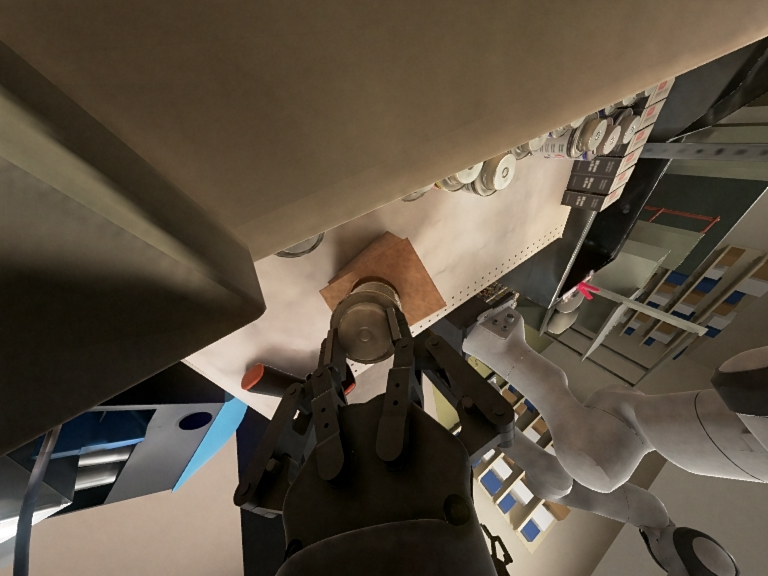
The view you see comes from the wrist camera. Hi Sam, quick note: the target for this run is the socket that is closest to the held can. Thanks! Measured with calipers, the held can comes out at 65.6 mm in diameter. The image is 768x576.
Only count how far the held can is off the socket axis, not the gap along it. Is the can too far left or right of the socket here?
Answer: right

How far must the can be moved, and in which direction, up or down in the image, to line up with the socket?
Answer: 4 mm up

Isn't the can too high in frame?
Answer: No
